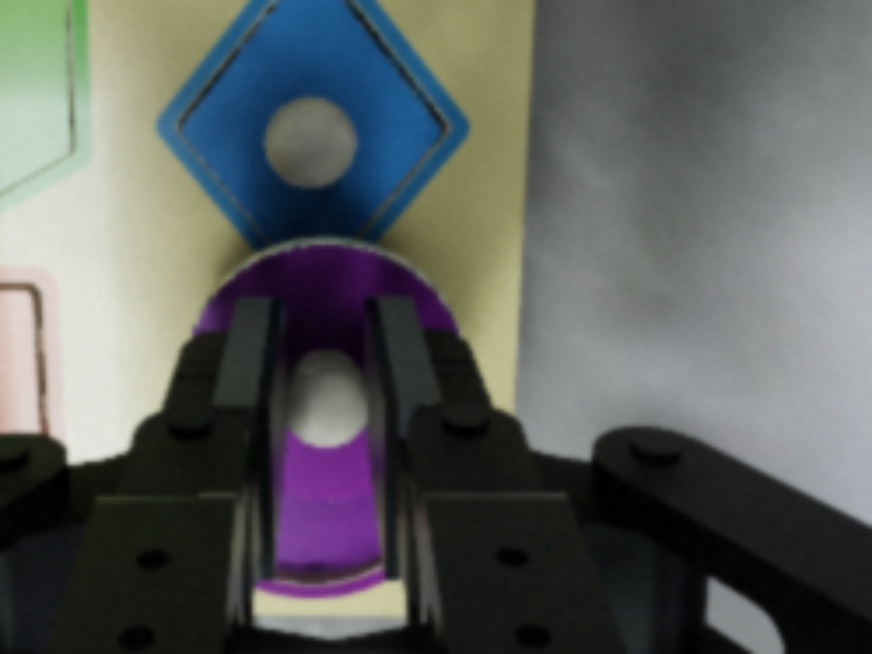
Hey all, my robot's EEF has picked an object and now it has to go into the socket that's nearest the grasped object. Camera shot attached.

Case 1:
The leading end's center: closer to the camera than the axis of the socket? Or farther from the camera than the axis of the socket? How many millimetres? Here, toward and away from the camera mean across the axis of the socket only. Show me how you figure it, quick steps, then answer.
Leading end at [326, 366], socket at [310, 467]
Gap along the axis ≈ 6.8 mm
Pushed straight in, it lands at [325, 348]
Its miss has a component of 119.0 px closer to the camera
Scale that way ≈ 5.67 px/mm
Offset = 119.0 / 5.67 = 21.0 mm
So: 21.0 mm closer
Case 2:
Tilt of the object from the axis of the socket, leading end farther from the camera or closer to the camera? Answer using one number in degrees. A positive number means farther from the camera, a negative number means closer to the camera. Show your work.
If it were straight, the object would be seen about 25° from end-on
It's seen about 26° from end-on
Its back end leans 26 - 25 = 1° farther from the camera, so its leading end points closer to the camera
So: -1
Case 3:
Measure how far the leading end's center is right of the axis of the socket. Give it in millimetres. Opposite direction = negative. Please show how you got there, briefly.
Leading end at [326, 366], socket at [310, 467]
Gap along the axis ≈ 6.8 mm
Pushed straight in, it lands at [325, 348]
Its miss has a component of 15.2 px right
Scale that way ≈ 6.18 px/mm
Offset = 15.2 / 6.18 = 2.5 mm
So: 2.5
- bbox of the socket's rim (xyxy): [181, 347, 442, 583]
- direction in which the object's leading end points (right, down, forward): [0.03, -0.24, 0.97]
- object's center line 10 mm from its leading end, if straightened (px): [326, 396]
